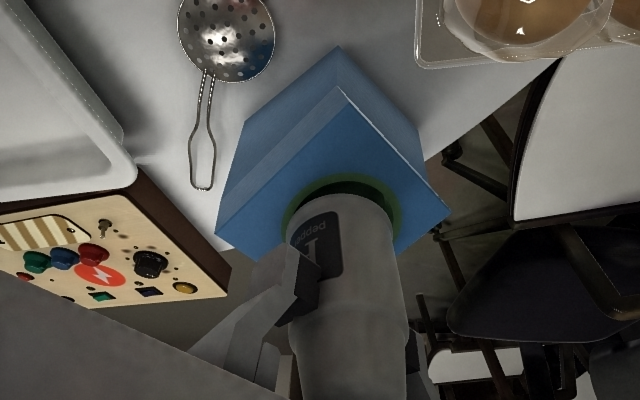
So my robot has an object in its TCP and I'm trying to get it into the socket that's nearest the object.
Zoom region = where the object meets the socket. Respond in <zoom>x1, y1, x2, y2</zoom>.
<zoom>130, 50, 480, 400</zoom>
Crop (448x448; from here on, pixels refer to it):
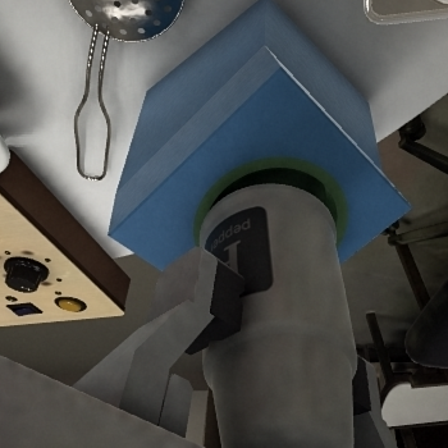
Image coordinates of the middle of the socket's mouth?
(272, 227)
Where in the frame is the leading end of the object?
(267, 238)
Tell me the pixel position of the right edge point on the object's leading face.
(334, 223)
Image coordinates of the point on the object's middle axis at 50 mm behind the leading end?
(280, 370)
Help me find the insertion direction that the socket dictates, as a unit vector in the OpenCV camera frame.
[-0.14, -0.50, 0.86]
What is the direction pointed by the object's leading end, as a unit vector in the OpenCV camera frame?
[-0.02, -0.59, 0.81]
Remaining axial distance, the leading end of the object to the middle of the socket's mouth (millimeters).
5.1 mm
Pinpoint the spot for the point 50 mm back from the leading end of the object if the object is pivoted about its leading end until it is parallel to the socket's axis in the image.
(303, 355)
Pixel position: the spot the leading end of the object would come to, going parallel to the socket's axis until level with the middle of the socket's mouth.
(264, 229)
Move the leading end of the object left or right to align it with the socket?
right
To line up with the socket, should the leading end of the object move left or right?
right
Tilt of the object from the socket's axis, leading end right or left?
right
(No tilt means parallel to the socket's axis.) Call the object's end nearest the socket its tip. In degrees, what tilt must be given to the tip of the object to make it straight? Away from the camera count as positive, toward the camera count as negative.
+4°
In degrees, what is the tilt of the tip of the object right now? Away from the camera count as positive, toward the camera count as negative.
-4°
